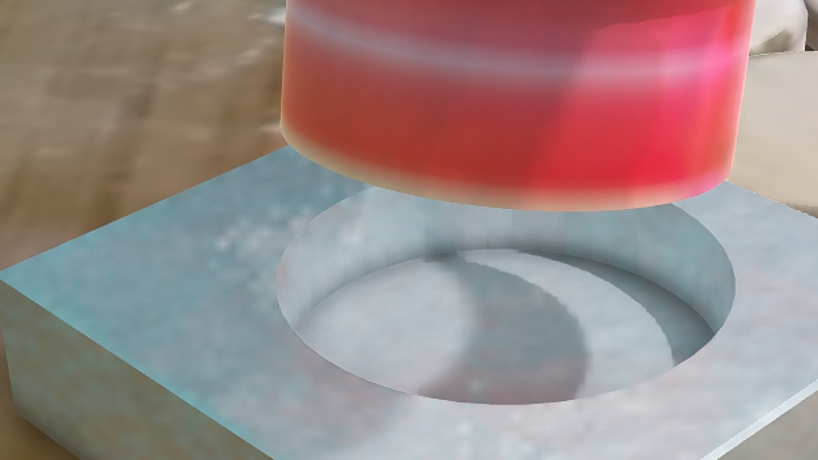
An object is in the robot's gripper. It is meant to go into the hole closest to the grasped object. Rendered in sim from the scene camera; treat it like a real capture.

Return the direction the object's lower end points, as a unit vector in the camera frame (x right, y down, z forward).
[-0.07, 0.93, 0.36]
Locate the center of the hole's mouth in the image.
[503, 272]
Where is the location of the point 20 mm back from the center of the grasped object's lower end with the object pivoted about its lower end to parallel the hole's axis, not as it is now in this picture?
[506, 9]
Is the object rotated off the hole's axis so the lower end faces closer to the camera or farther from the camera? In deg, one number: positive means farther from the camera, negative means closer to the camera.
-11
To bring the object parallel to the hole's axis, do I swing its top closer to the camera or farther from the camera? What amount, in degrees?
closer, 11°
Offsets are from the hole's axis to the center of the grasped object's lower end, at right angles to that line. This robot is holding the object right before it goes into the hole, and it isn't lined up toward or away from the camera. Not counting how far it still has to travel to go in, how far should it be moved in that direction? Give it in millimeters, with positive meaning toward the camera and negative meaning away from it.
-1.0 mm
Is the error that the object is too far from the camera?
No
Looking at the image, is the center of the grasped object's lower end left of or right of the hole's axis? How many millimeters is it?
right, 0.1 mm
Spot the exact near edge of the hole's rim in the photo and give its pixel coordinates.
[502, 405]
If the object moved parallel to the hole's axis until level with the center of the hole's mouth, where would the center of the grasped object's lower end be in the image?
[504, 275]
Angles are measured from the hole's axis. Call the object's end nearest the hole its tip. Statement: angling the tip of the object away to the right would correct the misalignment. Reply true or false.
true
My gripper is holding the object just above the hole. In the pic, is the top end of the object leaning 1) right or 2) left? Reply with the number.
1
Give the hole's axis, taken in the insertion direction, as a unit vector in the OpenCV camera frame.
[0.03, 0.85, 0.52]
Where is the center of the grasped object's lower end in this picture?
[505, 137]
